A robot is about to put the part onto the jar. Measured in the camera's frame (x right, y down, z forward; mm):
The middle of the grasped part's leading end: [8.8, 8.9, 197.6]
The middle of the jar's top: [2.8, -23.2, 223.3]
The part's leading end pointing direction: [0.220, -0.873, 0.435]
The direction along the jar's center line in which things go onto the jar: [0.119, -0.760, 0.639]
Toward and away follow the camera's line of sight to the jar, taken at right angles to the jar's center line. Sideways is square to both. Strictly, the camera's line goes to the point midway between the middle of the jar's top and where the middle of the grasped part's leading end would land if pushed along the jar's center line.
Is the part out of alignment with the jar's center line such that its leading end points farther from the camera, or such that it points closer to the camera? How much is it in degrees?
Closer, 13.7 degrees

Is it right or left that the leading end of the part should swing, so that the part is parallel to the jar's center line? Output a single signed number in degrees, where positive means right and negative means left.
-5.1

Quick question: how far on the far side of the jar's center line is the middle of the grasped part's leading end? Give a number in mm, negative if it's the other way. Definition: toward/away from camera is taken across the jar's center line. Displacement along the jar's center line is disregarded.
0.2

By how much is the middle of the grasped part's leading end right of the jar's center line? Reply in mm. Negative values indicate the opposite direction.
10.8
